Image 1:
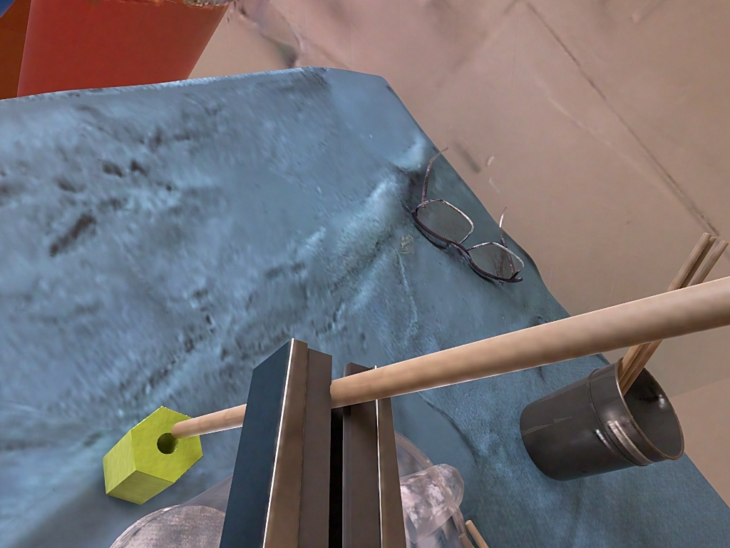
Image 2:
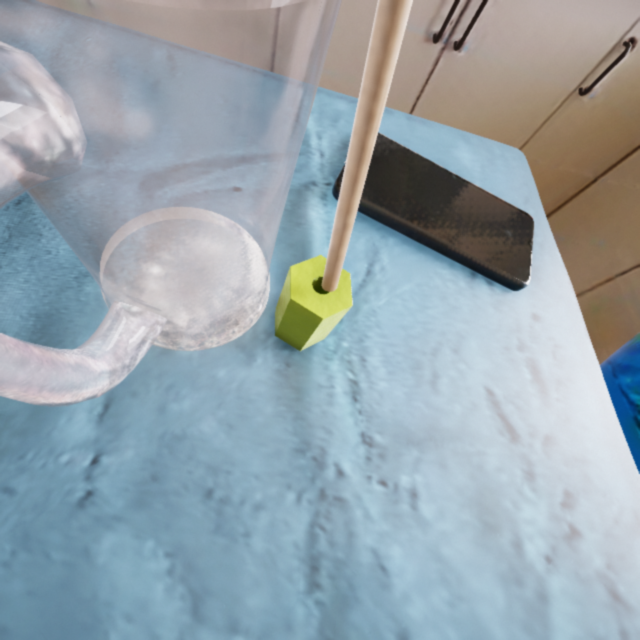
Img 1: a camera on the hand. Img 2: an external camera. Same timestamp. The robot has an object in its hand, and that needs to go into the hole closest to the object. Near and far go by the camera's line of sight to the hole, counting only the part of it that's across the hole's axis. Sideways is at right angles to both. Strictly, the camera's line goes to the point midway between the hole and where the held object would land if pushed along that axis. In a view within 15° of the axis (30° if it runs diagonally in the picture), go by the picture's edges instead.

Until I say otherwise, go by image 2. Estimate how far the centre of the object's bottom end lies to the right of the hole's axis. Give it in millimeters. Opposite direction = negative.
3.0

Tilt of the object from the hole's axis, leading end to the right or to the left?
Right

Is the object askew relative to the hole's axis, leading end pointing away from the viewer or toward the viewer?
Toward

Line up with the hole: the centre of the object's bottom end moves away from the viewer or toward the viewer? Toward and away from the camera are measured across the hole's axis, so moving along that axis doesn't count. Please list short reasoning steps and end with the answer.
Image 2: leading end at (329, 286), hole at (321, 285)
Image 1: leading end at (178, 430), hole at (167, 443)
Let g be the gap along the axis, d the offset away from image 2's camera, and s the offset to the right in image 2
s ≈ 3.0 mm
In image 2 it looks 1.2 mm out along the axis: 0.55 g + 0.84 d - 0.02 s = 1.2
In image 1 it looks 6.4 mm out along the axis: 0.38 g - 0.81 d + 0.44 s = 6.4
Solving: g = 6.9 mm, d = -3.0 mm
Final answer: Away

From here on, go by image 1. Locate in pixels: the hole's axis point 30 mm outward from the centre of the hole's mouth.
(192, 422)

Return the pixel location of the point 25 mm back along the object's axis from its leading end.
(198, 426)

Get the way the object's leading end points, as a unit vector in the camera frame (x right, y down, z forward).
[-0.59, 0.31, 0.75]

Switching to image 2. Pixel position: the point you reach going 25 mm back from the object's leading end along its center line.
(338, 244)

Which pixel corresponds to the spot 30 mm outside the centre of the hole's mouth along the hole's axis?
(343, 247)

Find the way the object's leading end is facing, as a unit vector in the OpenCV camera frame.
[-0.12, 0.53, 0.84]

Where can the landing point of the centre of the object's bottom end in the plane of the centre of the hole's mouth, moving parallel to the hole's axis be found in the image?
(324, 293)

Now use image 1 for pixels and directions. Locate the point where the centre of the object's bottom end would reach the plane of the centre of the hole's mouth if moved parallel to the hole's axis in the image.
(173, 435)
